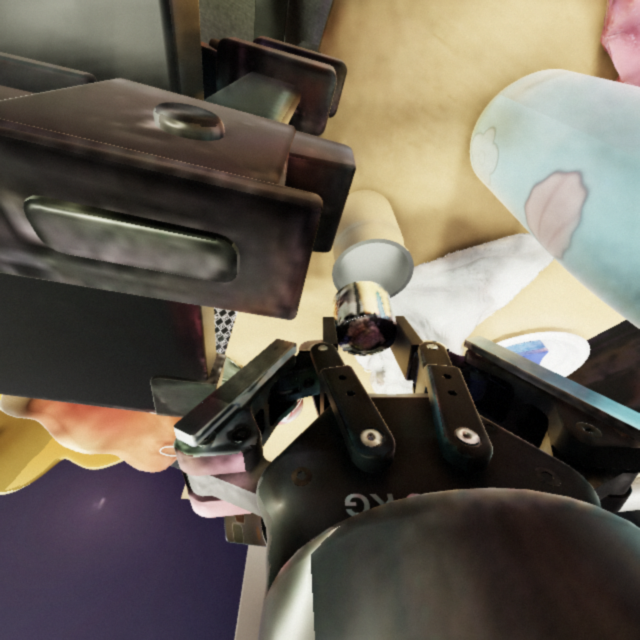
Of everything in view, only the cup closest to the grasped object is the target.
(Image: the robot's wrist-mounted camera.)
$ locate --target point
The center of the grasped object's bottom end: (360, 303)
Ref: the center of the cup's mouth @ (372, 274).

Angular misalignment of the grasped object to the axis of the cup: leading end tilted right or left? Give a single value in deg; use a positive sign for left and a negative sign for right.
+1
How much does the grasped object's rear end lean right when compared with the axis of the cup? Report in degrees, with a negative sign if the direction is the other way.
+1
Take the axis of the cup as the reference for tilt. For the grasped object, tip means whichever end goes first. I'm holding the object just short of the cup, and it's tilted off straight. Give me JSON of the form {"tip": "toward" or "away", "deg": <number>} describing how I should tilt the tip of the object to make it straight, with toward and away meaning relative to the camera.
{"tip": "toward", "deg": 3}
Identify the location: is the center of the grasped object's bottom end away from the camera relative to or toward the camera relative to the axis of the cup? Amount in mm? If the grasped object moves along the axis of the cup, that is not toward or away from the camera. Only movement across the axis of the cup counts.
away, 0.1 mm
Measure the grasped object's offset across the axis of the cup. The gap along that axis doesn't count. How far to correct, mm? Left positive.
-10.5 mm
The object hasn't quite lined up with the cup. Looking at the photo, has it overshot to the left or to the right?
It has overshot to the left.
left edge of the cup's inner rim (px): (336, 280)
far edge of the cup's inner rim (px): (375, 299)
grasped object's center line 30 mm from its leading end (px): (365, 337)
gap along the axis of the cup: 27.7 mm
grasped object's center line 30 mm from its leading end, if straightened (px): (364, 339)
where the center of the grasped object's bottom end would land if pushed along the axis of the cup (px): (357, 276)
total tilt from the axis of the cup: 3°
